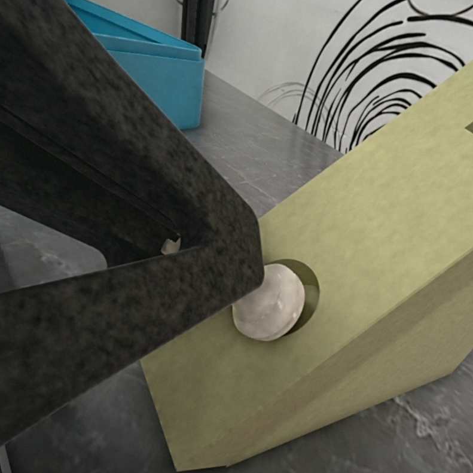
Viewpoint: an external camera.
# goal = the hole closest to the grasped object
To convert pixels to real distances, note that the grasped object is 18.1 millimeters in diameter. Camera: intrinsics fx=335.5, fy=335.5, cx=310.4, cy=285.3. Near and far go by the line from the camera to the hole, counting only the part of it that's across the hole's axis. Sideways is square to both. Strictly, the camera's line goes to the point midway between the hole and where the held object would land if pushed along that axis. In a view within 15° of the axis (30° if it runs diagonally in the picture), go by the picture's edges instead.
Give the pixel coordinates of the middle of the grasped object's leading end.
[275, 306]

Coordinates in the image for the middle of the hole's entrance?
[278, 296]

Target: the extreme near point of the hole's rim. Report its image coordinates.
[307, 322]

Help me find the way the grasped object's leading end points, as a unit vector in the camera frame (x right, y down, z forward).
[0.54, 0.44, 0.72]

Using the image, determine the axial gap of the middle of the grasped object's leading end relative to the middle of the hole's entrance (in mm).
2.5 mm

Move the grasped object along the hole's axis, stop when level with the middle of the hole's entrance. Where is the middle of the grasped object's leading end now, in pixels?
[279, 310]

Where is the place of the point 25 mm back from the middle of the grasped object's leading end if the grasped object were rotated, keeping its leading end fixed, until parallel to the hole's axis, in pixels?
[219, 256]

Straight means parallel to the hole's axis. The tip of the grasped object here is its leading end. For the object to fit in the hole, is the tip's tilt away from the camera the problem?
No

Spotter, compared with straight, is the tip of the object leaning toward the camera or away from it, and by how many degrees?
Toward the camera, 15.0°

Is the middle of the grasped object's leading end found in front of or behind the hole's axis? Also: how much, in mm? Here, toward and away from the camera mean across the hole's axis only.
In front, 2.8 mm

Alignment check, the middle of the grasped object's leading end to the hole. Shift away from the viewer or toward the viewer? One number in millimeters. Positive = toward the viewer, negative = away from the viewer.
-2.8

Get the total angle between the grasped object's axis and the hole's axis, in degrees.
16.5°
